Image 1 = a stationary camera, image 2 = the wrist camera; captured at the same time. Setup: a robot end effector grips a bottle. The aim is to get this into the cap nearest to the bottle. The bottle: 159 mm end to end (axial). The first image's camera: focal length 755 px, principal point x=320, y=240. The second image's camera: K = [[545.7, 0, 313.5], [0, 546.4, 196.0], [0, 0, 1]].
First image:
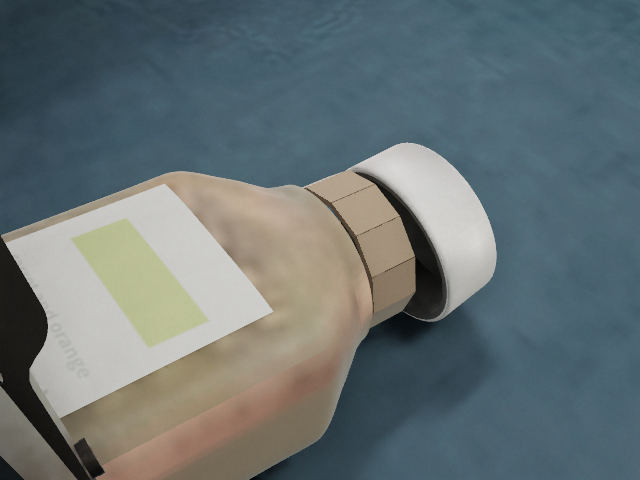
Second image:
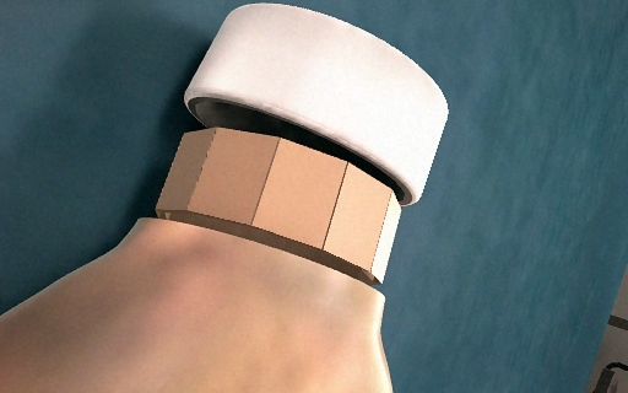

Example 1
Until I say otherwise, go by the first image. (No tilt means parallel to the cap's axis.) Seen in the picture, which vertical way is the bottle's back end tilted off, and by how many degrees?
Up, 6°
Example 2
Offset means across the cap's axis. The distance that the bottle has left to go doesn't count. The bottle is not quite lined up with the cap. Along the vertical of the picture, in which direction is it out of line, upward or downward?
Upward
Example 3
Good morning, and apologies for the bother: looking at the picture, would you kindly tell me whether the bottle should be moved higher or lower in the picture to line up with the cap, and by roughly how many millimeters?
Lower, by 3.8 mm
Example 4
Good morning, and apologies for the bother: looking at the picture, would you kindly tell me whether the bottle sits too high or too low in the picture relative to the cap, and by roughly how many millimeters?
Too high, by 3.8 mm
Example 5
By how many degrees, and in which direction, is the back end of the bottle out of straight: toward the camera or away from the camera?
7°, toward the camera
